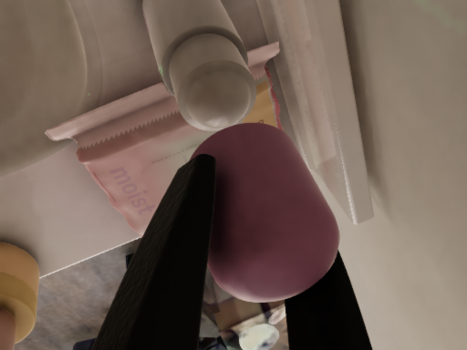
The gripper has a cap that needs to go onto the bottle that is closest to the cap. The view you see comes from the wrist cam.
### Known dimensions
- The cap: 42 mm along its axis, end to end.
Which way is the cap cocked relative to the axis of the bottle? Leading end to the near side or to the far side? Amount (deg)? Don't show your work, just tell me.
0°
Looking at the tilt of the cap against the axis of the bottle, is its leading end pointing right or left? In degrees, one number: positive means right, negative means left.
0
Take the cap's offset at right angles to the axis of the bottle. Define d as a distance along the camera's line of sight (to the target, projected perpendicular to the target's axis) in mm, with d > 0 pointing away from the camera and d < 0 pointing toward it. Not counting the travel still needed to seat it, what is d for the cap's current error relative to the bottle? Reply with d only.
3
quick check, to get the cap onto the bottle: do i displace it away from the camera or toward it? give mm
toward the camera, 3 mm
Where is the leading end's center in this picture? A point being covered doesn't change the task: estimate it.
(242, 171)
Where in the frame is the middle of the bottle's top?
(224, 113)
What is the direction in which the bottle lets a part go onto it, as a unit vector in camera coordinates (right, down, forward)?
[-0.23, -0.63, 0.74]
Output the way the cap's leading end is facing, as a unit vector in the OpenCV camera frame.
[-0.24, -0.62, 0.75]
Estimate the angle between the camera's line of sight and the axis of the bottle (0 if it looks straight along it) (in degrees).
35
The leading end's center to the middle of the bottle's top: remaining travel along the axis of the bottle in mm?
29 mm
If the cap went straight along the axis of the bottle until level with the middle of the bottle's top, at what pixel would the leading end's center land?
(223, 121)
